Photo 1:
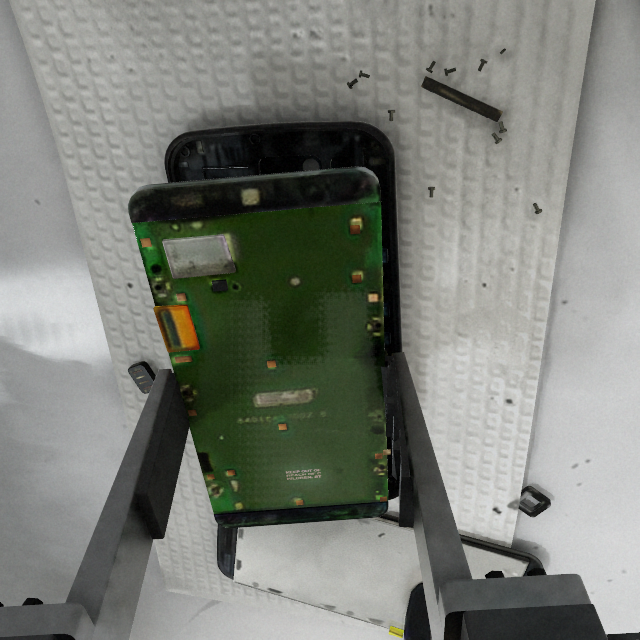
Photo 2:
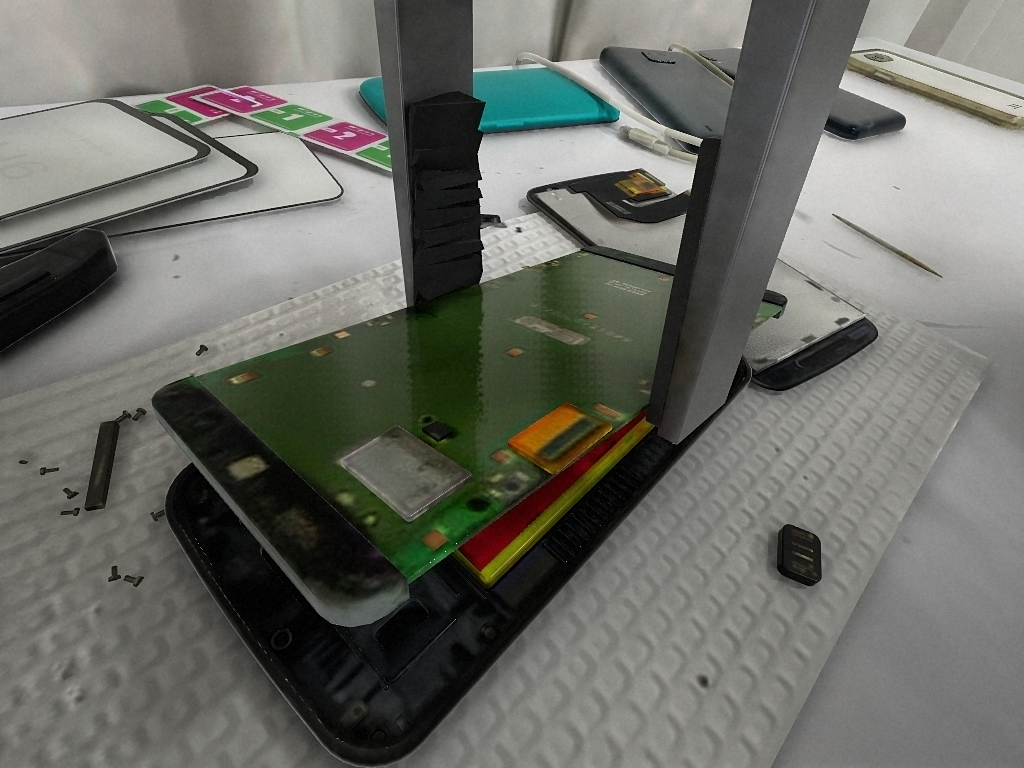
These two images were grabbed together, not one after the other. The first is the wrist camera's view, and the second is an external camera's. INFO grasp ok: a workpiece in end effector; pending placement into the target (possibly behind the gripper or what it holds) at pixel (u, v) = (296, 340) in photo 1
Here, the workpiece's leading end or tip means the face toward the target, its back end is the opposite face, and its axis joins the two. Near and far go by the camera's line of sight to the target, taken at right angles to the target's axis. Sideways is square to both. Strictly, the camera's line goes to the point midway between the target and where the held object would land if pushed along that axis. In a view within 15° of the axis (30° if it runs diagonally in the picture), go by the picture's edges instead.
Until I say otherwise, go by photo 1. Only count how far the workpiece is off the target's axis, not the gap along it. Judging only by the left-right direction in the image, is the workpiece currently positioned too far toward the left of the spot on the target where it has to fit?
No

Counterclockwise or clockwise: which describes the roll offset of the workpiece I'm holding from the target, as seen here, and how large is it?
Clockwise, 2°.

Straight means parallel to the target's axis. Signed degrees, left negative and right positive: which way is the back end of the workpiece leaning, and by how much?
+16°

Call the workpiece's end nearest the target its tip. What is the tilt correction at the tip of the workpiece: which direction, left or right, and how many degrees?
Right, 16°

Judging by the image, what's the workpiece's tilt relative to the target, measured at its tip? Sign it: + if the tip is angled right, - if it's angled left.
-16°

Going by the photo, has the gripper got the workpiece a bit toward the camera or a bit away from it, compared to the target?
A bit away from the camera, 2 mm.

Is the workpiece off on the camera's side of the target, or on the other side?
the other side

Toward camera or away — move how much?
2 mm toward the camera.
